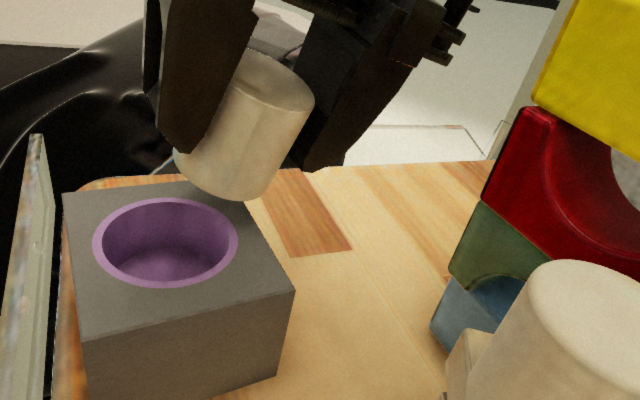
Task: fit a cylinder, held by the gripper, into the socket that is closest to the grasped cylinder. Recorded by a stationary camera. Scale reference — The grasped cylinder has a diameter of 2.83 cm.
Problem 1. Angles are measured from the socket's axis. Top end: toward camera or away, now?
toward
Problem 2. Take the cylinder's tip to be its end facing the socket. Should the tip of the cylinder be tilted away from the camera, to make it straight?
No
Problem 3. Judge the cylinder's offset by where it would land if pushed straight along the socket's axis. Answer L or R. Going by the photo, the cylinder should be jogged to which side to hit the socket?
L
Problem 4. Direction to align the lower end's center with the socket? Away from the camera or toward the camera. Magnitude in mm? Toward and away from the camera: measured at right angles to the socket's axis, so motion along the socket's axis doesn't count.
Toward, 14.6 mm
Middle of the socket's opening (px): (168, 237)
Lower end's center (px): (222, 167)
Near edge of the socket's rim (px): (163, 281)
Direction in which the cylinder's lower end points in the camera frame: [-0.47, 0.71, 0.52]
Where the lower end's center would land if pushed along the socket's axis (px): (218, 207)
